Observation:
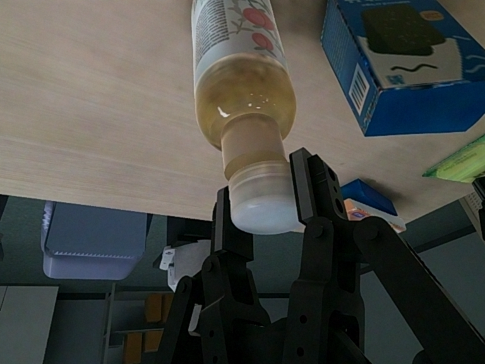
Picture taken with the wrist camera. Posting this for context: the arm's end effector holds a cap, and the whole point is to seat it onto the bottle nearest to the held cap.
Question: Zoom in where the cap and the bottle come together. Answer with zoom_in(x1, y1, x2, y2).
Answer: zoom_in(190, 80, 340, 230)
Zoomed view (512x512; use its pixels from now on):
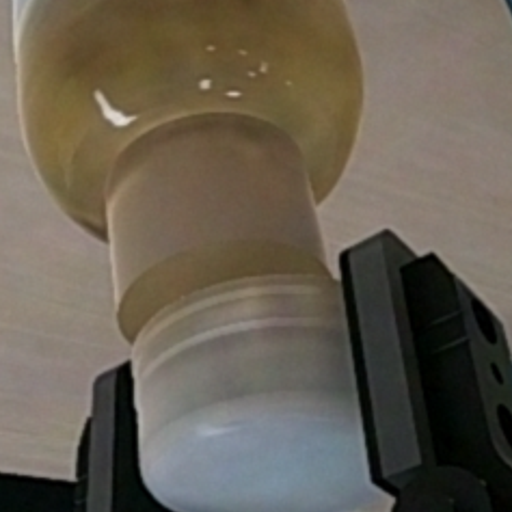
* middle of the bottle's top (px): [226, 308]
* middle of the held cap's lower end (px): [267, 352]
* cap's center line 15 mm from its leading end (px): [276, 442]
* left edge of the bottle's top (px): [118, 328]
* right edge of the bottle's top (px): [336, 288]
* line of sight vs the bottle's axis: 56.1 deg
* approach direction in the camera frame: [-0.12, -0.84, 0.53]
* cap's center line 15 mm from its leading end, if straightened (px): [284, 441]
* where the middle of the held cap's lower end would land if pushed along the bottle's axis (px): [255, 291]

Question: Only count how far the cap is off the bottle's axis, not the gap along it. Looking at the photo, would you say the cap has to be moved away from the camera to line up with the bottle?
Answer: Yes

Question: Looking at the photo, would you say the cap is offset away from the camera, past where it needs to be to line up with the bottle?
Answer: No

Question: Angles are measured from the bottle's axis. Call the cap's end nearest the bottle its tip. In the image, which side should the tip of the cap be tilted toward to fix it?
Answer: Left

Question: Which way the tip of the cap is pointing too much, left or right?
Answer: It points too much to the right.
